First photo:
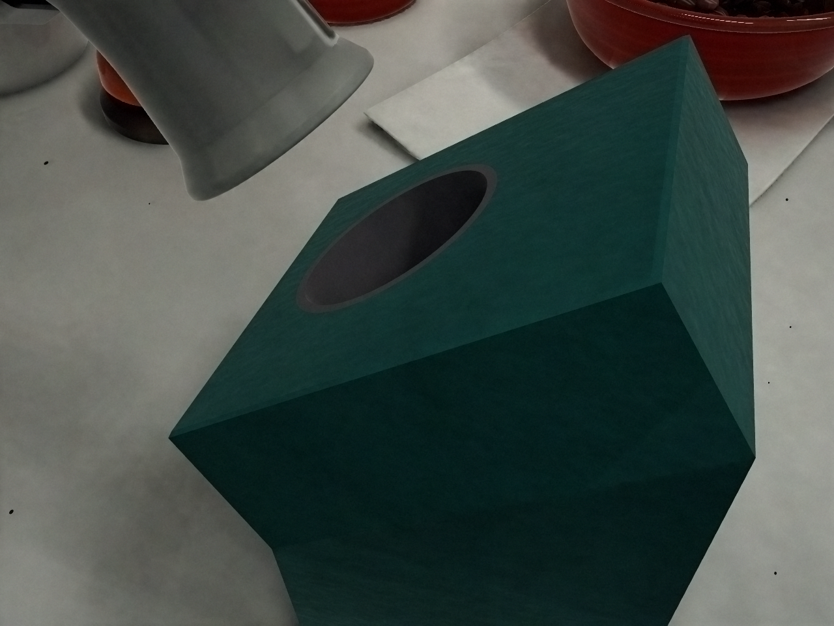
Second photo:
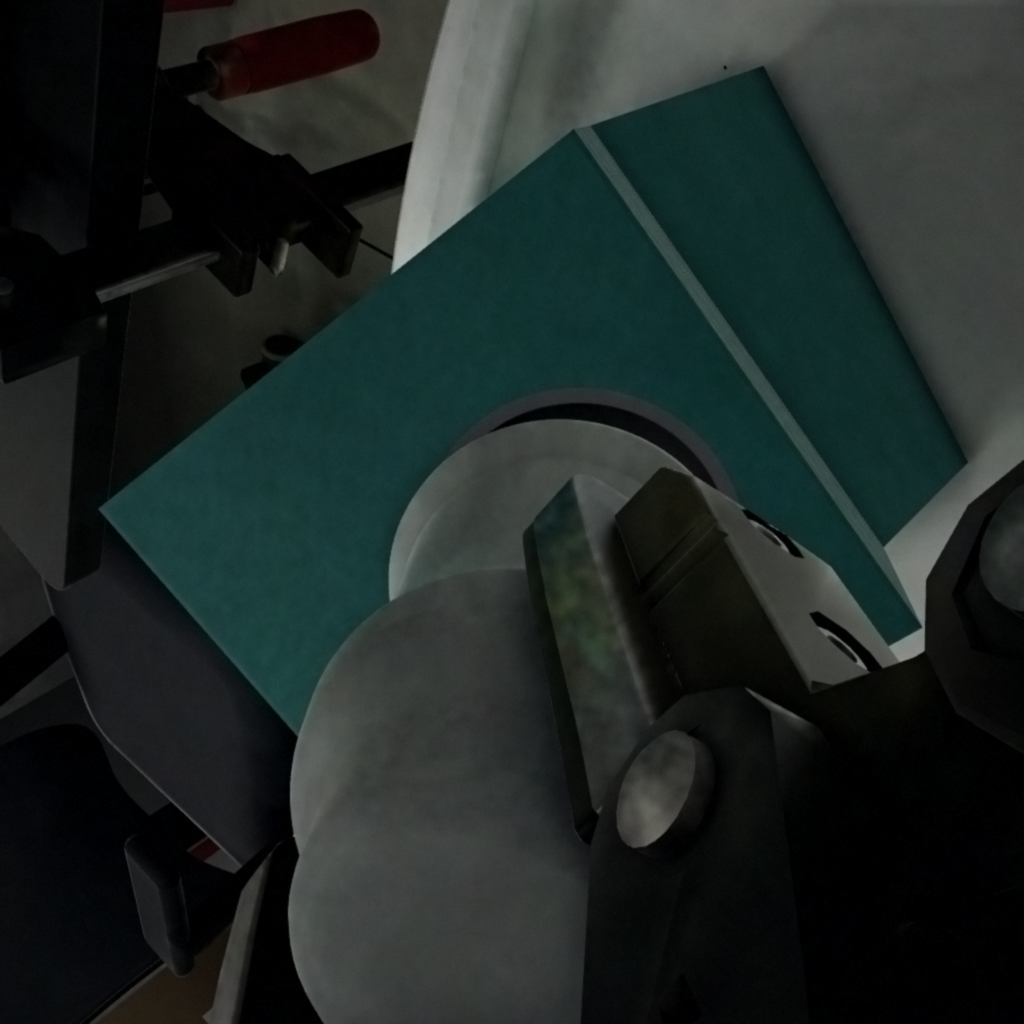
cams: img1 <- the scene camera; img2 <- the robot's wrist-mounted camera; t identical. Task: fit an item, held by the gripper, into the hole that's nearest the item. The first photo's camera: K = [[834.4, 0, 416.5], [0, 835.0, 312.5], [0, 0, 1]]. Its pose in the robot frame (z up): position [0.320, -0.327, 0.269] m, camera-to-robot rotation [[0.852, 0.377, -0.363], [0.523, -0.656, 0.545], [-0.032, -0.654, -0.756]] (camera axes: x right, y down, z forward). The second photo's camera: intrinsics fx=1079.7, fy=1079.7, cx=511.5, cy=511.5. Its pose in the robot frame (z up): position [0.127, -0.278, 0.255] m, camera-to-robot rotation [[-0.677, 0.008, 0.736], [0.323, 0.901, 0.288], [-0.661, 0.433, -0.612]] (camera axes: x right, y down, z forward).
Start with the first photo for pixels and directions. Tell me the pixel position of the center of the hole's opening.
(393, 234)

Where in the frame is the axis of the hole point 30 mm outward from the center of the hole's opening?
(312, 115)

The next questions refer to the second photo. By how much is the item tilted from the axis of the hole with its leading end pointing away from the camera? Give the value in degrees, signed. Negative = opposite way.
3

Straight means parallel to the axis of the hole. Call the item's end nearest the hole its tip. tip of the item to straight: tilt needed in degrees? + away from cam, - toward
-3°

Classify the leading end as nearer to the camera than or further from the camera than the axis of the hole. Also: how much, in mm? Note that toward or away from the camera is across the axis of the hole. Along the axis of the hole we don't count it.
6 mm nearer

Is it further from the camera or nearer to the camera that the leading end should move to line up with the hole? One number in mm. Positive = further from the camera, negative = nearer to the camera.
6

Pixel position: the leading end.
(563, 588)

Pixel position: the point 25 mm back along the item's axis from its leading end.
(543, 674)

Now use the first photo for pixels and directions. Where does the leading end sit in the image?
(284, 130)

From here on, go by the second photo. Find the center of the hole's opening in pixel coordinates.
(580, 544)

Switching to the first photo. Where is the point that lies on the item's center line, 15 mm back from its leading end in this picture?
(234, 65)

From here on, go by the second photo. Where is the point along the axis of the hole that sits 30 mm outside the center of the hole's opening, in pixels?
(563, 630)

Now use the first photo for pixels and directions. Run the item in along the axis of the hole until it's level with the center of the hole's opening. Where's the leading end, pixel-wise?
(371, 253)

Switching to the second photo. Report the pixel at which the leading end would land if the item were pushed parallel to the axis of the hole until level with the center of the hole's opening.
(581, 505)
